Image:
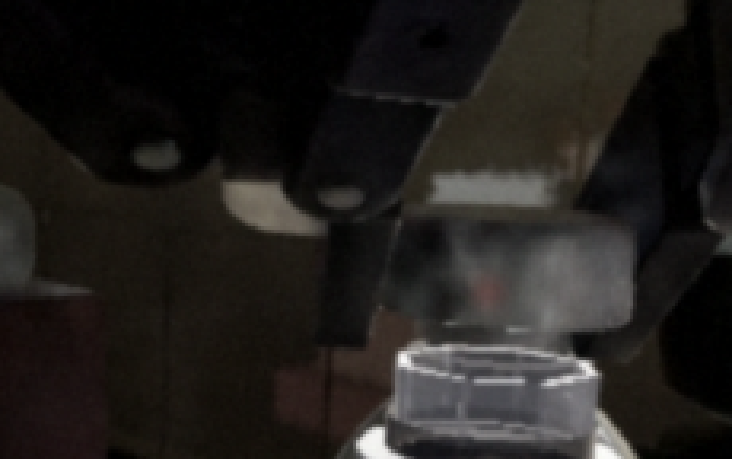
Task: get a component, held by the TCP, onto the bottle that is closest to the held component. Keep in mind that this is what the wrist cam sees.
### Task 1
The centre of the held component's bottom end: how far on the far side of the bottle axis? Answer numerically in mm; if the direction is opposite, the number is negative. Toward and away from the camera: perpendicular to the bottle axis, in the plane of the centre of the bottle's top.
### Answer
0
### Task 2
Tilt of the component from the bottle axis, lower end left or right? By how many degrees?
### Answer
left, 1 degree
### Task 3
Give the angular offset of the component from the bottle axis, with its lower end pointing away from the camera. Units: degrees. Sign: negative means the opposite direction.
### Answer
0
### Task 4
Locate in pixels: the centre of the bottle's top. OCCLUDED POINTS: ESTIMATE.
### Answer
(494, 363)
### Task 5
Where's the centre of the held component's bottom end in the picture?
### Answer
(498, 309)
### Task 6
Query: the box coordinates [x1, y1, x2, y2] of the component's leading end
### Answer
[372, 290, 629, 332]
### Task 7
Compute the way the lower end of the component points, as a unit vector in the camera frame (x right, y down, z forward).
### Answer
[-0.04, 0.97, 0.25]
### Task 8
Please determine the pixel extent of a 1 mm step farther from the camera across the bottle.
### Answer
1.5
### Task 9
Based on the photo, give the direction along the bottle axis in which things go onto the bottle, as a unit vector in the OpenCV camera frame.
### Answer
[-0.03, 0.97, 0.24]
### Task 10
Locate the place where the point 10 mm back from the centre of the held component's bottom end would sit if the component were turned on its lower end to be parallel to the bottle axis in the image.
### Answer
(505, 224)
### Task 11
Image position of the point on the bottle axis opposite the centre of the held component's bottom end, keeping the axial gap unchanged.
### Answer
(499, 310)
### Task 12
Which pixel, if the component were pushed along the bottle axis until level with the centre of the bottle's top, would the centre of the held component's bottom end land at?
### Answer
(493, 362)
